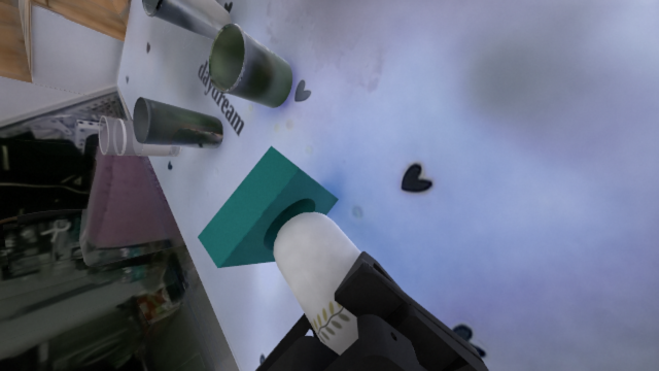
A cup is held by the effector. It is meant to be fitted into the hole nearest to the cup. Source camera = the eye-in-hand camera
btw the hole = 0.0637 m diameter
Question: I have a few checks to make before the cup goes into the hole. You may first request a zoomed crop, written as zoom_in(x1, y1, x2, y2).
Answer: zoom_in(240, 180, 380, 320)
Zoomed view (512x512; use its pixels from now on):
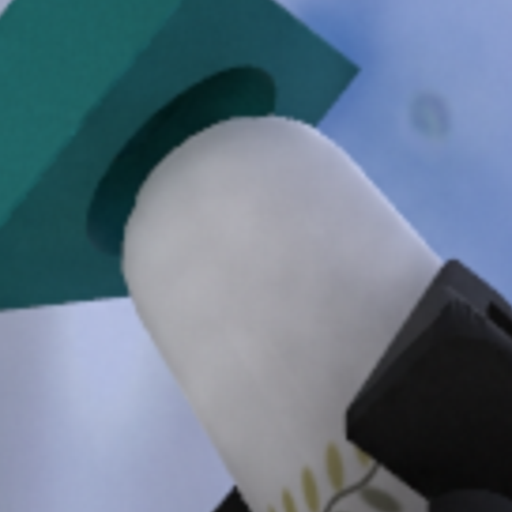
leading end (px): (202, 171)
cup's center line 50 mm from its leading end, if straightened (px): (344, 313)
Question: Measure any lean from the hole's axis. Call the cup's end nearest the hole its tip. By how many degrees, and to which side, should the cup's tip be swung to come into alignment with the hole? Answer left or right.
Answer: 8 degrees, left
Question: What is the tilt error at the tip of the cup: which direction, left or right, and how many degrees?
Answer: Right, 8°
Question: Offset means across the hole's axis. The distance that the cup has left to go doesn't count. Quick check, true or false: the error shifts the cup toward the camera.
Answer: True
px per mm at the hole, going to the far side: 1.6
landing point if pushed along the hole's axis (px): (182, 150)
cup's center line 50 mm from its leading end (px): (322, 335)
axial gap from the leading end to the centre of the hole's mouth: 8.4 mm
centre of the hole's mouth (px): (190, 161)
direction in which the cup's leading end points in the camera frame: [-0.61, -0.64, 0.47]
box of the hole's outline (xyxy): [86, 65, 276, 254]
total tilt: 8°
